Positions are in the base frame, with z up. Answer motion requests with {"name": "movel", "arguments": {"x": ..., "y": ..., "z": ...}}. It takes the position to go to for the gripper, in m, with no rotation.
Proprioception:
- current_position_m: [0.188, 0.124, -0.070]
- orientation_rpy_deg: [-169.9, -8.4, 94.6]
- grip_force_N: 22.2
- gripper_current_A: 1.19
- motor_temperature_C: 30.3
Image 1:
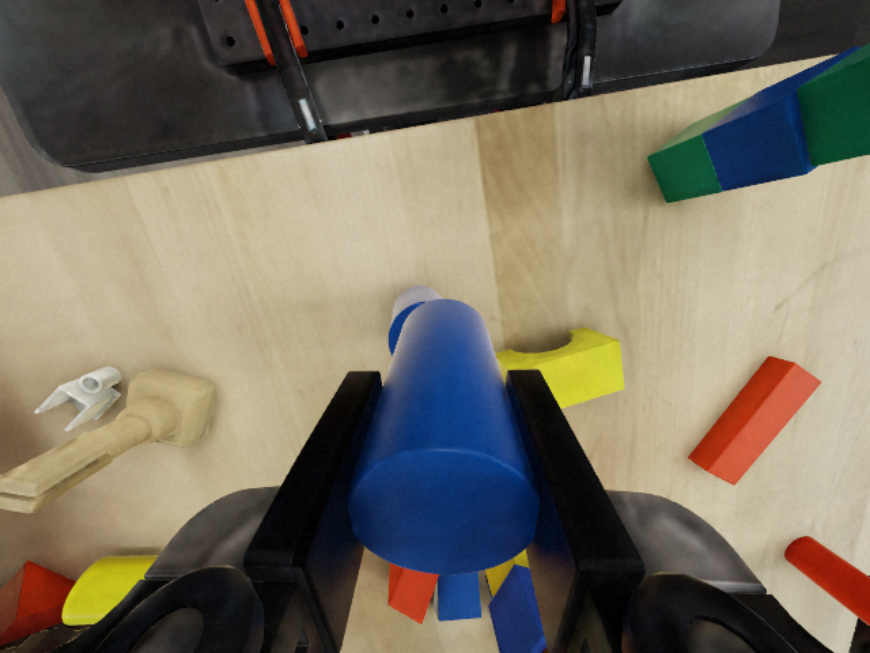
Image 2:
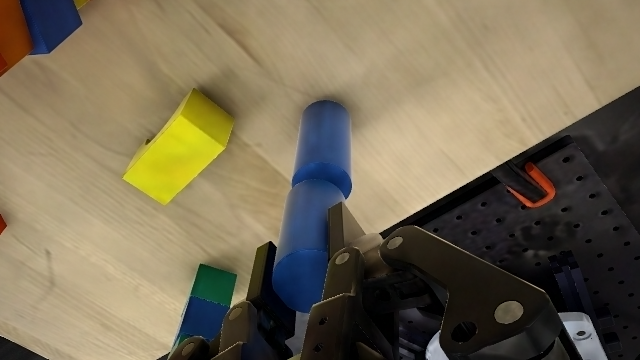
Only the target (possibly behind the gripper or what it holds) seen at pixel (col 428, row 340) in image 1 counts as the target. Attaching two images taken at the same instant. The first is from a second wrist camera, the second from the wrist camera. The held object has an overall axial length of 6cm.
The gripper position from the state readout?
[0.188, 0.124, -0.070]
